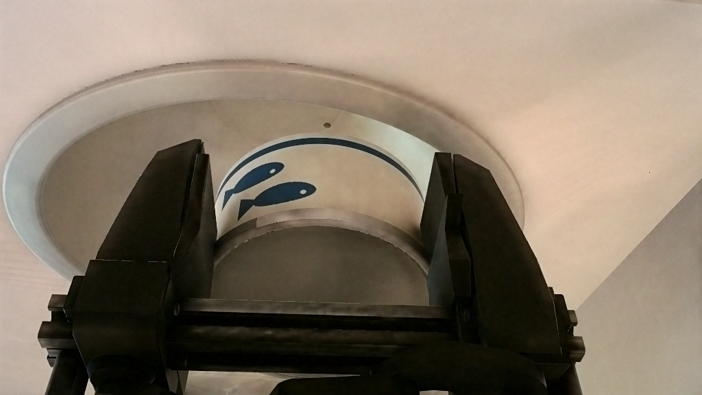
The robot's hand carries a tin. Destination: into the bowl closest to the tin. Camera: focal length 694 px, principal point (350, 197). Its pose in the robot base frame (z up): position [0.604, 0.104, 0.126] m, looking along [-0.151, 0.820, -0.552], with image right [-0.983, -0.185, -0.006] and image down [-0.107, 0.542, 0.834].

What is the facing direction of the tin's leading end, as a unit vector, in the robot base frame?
[-0.03, 0.22, -0.98]
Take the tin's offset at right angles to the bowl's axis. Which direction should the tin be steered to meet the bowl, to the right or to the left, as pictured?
It should be steered to the left.
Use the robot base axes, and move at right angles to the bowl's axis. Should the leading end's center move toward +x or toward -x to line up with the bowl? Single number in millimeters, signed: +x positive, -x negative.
11.9
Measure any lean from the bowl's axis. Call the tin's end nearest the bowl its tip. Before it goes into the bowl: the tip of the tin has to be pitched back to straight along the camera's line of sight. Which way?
Toward the lens
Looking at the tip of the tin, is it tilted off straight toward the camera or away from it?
Away
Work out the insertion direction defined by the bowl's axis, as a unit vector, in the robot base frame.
[0.00, 0.00, -1.00]
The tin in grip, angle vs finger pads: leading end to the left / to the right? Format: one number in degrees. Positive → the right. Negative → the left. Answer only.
0
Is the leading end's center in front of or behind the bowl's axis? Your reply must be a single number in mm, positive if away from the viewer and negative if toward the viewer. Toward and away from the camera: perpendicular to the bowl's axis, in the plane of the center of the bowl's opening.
-31.6
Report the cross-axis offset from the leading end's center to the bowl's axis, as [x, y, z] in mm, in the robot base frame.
[11.9, 32.7, 0.0]
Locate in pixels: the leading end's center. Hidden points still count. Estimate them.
(321, 219)
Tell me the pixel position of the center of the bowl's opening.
(270, 244)
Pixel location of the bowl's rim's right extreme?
(483, 256)
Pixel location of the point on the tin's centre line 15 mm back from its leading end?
(319, 259)
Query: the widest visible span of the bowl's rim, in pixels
451
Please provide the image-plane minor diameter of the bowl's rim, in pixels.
227
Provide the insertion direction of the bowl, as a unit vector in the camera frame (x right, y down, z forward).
[0.01, -0.83, 0.55]
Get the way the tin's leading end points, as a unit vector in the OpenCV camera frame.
[-0.01, -0.69, 0.72]
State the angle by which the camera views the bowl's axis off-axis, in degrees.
61
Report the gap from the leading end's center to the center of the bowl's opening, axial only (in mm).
8.6
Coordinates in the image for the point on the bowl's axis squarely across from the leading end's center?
(268, 268)
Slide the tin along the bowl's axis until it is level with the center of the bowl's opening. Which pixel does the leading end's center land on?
(321, 194)
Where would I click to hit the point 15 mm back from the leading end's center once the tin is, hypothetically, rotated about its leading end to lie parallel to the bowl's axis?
(319, 266)
